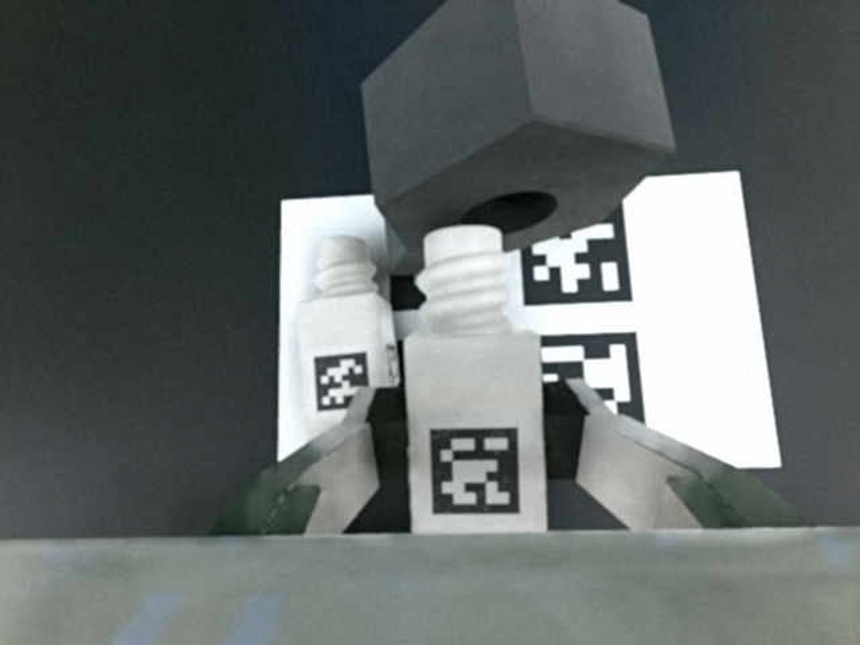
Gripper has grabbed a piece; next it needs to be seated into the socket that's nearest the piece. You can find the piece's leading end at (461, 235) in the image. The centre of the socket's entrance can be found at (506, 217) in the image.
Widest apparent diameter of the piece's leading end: 76 px
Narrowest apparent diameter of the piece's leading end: 19 px
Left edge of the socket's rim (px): (458, 227)
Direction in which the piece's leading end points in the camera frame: [-0.05, -1.00, -0.03]
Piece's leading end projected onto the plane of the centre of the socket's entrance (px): (460, 221)
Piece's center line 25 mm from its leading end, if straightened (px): (474, 329)
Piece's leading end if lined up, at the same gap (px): (508, 231)

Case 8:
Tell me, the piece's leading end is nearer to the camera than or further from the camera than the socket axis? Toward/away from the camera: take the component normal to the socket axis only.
Nearer

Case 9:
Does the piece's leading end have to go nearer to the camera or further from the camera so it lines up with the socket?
Further

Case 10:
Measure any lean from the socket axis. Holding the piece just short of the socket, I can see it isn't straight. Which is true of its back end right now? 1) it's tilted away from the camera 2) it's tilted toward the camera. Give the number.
1

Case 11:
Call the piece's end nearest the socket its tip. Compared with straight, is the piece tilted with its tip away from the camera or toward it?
It's tilted with its tip toward the camera.

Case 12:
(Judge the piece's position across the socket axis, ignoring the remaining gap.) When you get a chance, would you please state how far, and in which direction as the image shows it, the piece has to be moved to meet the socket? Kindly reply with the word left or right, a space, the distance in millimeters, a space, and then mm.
right 12.2 mm

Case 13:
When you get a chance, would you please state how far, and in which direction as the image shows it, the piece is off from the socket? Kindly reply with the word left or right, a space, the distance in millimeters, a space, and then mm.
left 12.2 mm

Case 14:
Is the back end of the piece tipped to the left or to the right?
left

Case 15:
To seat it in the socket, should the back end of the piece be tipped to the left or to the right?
right
